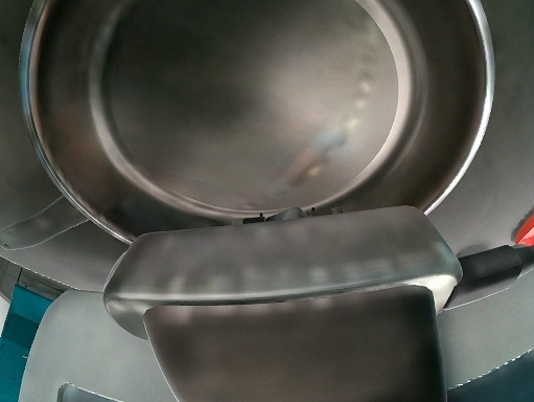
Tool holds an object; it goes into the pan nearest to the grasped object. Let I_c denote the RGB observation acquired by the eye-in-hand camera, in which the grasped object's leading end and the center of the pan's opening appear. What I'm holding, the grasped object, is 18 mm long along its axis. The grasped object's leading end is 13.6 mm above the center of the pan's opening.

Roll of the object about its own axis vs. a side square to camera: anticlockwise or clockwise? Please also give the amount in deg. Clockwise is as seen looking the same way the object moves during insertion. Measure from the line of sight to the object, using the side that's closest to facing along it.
Anticlockwise, 26 degrees
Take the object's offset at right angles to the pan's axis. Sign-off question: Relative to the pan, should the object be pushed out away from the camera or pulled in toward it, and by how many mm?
In toward the camera, 19.8 mm
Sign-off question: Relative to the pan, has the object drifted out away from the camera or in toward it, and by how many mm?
Out away from the camera, 19.8 mm
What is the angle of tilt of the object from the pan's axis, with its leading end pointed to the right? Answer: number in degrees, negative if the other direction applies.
0
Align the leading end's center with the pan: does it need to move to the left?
Yes
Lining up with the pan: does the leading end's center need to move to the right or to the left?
Left
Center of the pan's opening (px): (255, 170)
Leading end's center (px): (289, 218)
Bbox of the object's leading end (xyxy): [263, 203, 313, 231]
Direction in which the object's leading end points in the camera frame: [-0.03, -0.78, 0.62]
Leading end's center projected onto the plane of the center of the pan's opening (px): (287, 196)
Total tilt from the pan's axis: 0 degrees
